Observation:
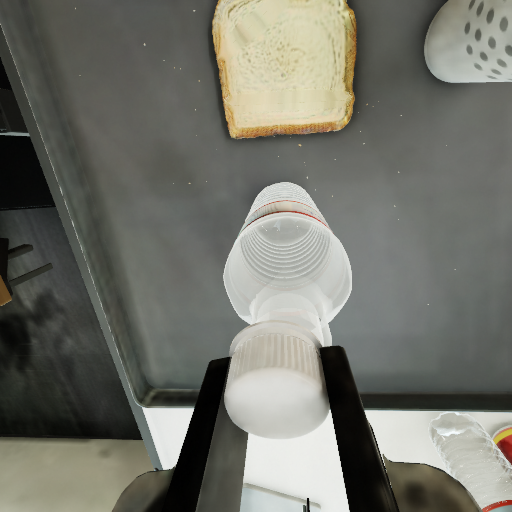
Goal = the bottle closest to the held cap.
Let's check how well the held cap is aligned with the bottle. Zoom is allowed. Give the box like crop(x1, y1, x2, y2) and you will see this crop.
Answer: crop(190, 260, 340, 410)
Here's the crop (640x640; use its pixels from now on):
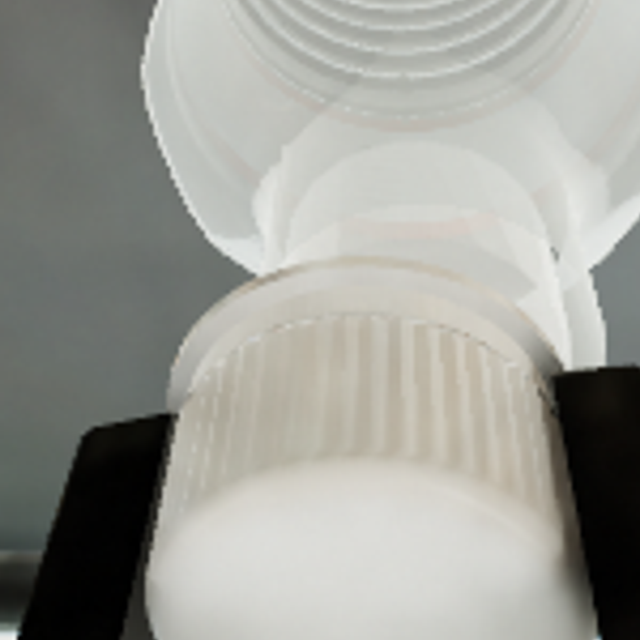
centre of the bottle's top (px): (419, 362)
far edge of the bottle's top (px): (418, 476)
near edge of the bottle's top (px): (420, 235)
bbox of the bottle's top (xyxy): [271, 235, 572, 475]
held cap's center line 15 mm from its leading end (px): (367, 616)
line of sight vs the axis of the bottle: 41°
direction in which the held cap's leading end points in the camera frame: [0.07, -0.44, 0.90]
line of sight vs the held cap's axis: 47°
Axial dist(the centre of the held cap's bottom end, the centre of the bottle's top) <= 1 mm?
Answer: no
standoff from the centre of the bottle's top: 7 mm
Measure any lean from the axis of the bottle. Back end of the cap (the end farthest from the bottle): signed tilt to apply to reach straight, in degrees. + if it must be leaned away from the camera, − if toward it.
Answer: -4°
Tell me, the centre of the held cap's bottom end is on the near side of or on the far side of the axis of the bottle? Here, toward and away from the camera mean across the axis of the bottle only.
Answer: near side
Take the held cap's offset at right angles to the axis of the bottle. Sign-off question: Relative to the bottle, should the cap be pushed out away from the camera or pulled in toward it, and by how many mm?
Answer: Out away from the camera, 2 mm
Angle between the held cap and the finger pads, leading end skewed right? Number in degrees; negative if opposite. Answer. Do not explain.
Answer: -1
